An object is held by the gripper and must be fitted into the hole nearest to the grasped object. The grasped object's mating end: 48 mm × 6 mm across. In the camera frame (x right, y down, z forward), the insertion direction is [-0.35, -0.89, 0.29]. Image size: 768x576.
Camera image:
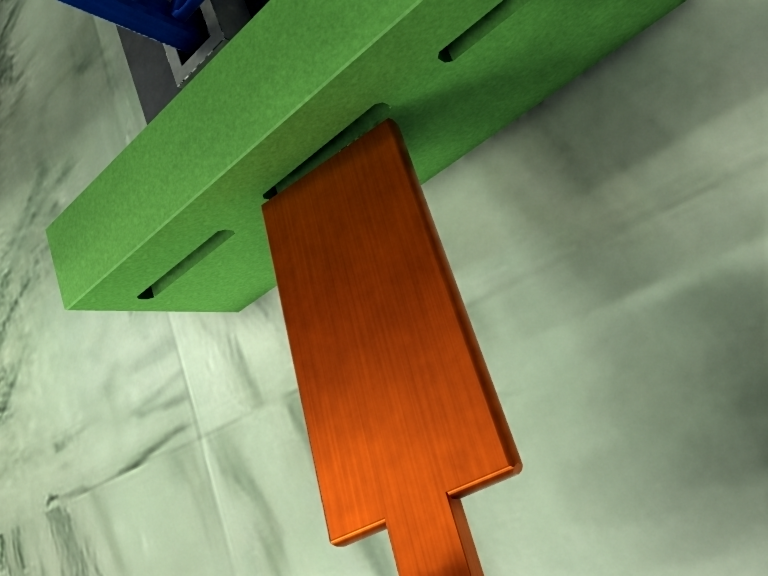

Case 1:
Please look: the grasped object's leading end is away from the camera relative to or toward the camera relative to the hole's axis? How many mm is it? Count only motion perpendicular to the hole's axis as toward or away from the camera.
0.0 mm
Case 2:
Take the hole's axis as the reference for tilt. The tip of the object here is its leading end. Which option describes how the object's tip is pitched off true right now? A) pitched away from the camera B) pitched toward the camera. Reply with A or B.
A
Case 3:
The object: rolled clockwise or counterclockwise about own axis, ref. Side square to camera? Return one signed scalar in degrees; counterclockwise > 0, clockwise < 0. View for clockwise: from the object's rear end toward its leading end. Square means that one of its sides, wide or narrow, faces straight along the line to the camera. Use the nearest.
27.3
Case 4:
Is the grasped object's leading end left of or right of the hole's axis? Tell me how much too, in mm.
left, 0.4 mm
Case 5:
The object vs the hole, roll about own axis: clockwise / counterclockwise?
clockwise
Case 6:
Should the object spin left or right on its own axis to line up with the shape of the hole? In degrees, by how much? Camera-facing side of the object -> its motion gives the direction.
left, 8.3 degrees
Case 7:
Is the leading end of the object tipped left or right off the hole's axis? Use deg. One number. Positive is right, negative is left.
4.5
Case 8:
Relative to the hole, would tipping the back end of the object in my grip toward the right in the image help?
Yes
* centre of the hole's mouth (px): (323, 154)
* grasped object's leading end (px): (326, 165)
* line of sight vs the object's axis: 48.7 degrees
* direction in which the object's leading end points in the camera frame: [-0.25, -0.83, 0.50]
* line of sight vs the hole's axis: 61.0 degrees
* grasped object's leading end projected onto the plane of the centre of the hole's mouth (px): (322, 155)
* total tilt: 14.0 degrees
